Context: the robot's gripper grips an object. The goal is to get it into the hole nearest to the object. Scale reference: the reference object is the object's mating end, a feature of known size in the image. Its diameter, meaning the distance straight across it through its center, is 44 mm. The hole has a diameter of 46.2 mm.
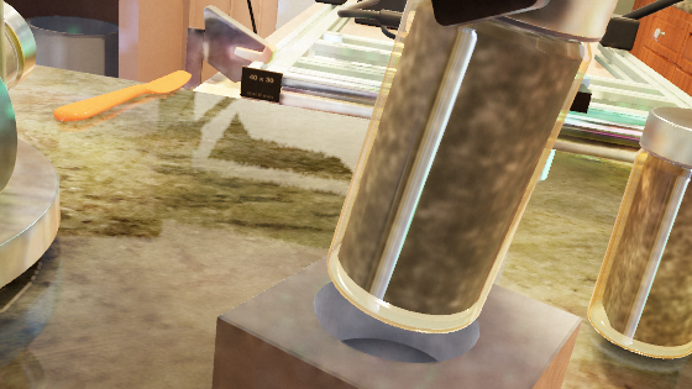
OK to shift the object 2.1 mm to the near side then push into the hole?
Not yet. Swing the object's rear end 9° left, pivoting on its lower end. Then make that move, and guide it straight in.
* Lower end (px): (401, 288)
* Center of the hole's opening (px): (396, 313)
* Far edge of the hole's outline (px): (403, 276)
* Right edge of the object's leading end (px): (475, 313)
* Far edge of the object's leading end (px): (407, 253)
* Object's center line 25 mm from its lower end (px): (430, 209)
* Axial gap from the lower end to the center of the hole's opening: 7.0 mm
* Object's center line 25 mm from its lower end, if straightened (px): (416, 205)
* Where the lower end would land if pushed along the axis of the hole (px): (396, 310)
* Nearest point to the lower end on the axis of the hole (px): (400, 291)
